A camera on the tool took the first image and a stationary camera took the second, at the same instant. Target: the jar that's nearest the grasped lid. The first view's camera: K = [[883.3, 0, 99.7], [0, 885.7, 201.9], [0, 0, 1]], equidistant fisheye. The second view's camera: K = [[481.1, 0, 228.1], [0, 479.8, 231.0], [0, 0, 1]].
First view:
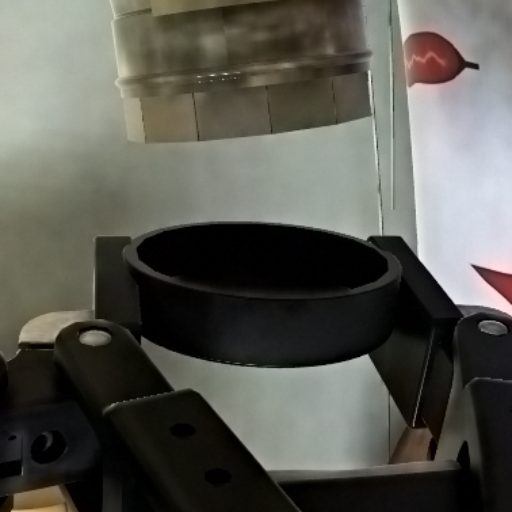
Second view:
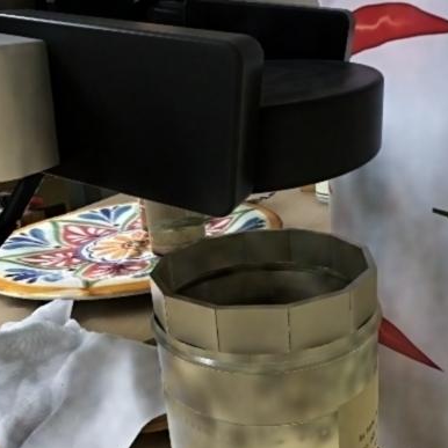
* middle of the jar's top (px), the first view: (251, 124)
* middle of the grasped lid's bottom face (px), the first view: (262, 254)
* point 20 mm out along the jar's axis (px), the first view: (263, 234)
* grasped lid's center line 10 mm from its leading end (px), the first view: (259, 307)
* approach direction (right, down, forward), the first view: [-0.13, -0.98, -0.15]
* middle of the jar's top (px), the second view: (260, 260)
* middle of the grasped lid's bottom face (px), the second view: (239, 144)
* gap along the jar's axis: 23.1 mm
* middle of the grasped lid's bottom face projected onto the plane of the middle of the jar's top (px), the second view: (248, 261)
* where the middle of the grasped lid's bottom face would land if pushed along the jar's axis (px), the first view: (249, 126)

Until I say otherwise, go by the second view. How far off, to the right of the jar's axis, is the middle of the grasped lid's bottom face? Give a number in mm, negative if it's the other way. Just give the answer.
-2.4

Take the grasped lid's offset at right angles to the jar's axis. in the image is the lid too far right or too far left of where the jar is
too far left

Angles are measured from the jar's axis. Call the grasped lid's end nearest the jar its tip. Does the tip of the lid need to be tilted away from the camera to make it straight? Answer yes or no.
no

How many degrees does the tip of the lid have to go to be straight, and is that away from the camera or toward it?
9.4°, toward the camera

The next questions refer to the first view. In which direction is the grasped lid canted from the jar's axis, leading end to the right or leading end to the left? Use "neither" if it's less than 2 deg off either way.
right

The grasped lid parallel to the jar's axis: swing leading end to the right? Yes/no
no
